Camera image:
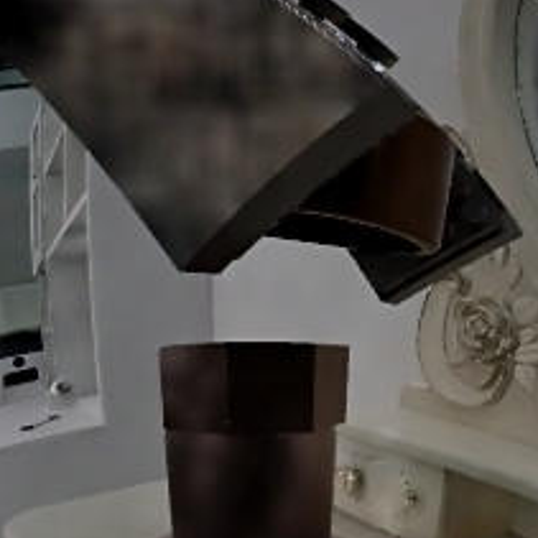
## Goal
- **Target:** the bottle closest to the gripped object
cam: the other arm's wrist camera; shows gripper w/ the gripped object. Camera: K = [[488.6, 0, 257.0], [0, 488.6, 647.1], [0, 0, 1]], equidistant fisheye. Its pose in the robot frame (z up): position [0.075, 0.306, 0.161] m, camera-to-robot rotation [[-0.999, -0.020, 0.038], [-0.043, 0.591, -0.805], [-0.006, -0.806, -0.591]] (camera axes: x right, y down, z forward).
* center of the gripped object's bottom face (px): (311, 231)
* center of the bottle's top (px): (249, 341)
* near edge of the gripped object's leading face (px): (319, 211)
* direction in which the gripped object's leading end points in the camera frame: [-0.11, 0.75, 0.66]
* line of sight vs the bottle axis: 90°
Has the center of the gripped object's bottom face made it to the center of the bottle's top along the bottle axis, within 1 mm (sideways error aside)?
no
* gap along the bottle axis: 14.3 mm
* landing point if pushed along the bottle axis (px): (310, 342)
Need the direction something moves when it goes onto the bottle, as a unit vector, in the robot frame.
[0.00, 0.00, -1.00]
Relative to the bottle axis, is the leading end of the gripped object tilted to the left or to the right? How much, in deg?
left, 7°
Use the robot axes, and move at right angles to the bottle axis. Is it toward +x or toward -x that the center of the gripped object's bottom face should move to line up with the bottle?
+x
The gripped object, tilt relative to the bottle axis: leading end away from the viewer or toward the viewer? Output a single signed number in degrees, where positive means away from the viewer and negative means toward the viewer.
5
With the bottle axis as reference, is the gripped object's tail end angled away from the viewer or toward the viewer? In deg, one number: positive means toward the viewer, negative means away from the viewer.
5
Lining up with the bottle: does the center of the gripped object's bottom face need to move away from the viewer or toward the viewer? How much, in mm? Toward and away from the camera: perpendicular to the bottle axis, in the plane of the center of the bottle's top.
Hard to tell from this view: probably between 6.0 mm toward and 16.0 mm away. I'd look again from closer, or from another side.
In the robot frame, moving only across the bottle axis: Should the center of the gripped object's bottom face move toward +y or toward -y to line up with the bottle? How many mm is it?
Unclear from this view: somewhere between 11.0 mm -y and 11.0 mm +y. A closer look or another angle would help.
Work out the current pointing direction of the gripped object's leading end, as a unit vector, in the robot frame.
[0.12, -0.08, -0.99]
